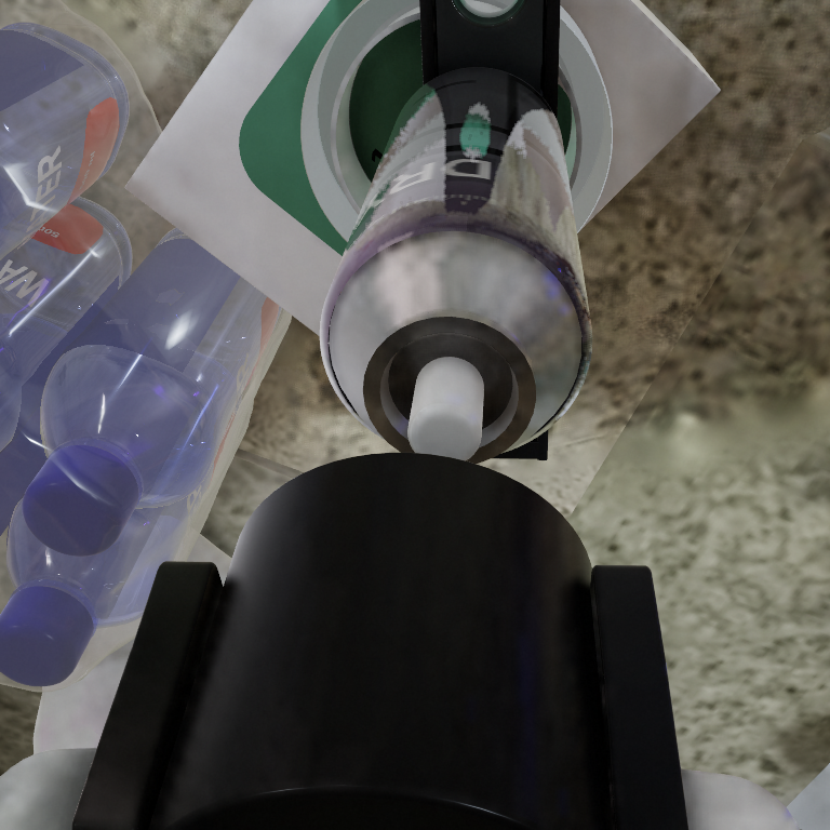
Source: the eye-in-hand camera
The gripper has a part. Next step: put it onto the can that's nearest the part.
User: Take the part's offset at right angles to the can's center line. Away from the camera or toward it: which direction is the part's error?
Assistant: Away from the camera.
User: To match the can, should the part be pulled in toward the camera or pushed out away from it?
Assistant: Pulled in
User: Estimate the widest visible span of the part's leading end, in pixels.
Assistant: 361 px
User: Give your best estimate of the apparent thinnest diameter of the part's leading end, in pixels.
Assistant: 249 px
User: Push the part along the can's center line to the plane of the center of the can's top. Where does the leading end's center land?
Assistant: (426, 486)
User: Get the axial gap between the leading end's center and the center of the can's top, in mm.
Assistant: 25.7 mm
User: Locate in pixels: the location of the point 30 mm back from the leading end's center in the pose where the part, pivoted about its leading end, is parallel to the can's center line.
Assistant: (388, 765)
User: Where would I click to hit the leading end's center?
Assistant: (412, 591)
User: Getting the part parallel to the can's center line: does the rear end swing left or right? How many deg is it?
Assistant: Left, 1°
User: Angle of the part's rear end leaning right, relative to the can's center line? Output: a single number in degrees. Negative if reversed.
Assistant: 1
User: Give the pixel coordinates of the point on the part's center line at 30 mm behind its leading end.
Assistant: (392, 780)
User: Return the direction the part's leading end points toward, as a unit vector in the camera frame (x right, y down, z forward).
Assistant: [0.07, -0.60, 0.80]
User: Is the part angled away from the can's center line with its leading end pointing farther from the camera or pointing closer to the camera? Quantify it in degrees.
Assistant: Closer, 5°
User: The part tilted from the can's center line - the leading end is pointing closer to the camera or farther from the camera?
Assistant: Closer
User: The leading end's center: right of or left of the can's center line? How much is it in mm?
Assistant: Left, 1.9 mm
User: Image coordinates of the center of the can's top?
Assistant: (443, 439)
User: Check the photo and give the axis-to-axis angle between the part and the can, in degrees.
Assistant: 6°
